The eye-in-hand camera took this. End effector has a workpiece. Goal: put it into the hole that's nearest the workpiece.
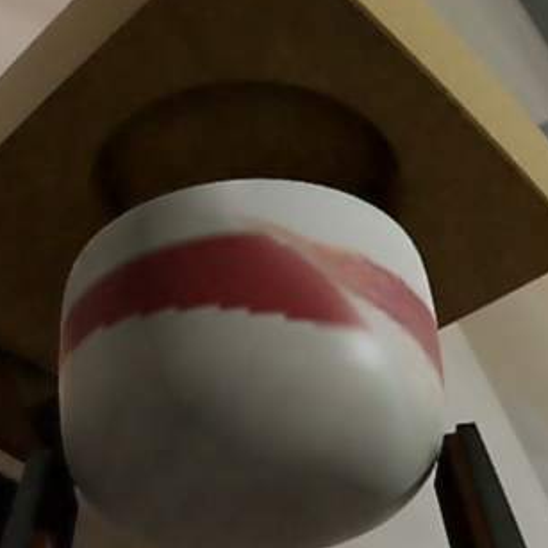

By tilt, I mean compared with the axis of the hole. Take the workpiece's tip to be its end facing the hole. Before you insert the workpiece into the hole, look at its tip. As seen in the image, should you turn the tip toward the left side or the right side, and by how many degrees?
The right side, 3 degrees

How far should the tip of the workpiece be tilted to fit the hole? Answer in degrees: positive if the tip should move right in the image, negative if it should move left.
+3°

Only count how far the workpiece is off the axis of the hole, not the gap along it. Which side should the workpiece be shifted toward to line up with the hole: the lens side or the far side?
the far side
